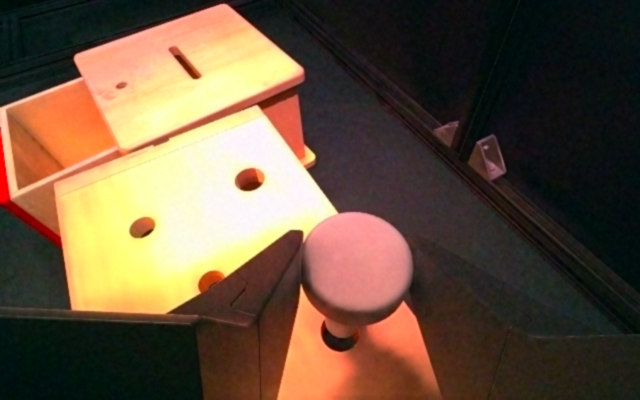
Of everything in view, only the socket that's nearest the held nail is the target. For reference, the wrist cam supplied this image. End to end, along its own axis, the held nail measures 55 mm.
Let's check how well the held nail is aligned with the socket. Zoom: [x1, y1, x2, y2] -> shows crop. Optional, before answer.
[280, 230, 410, 360]
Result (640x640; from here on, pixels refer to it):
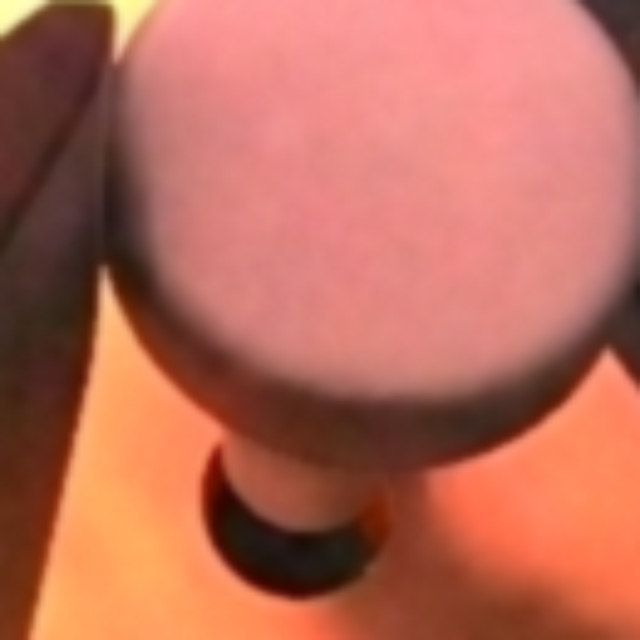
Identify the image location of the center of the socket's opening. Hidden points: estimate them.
[296, 497]
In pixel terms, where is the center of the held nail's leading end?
[305, 445]
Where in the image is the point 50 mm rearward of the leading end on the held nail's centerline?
[372, 171]
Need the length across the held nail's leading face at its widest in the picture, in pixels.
175 px
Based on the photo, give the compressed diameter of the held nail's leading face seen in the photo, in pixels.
166 px
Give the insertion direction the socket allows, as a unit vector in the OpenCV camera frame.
[0.05, 0.59, 0.80]
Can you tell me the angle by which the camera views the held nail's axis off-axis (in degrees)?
19°
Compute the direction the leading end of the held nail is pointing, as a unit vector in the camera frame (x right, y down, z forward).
[-0.03, 0.60, 0.80]
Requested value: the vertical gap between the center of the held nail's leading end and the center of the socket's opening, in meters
0.002 m
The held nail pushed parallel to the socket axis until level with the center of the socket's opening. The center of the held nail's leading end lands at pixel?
[305, 455]
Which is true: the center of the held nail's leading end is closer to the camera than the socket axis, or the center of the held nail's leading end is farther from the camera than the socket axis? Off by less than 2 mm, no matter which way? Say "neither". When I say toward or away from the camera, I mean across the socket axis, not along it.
Farther
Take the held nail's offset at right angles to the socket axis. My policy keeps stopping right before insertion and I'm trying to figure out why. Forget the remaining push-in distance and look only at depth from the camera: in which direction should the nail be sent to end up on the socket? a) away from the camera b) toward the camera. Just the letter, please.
b
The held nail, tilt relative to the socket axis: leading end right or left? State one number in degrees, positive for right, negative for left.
-4
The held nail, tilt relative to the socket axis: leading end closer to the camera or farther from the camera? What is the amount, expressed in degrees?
0°
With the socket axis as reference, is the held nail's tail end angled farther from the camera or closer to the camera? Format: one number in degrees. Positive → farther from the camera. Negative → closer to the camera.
0
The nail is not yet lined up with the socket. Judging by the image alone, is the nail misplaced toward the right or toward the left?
Toward the right
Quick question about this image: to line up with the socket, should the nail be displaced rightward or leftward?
It should be displaced leftward.
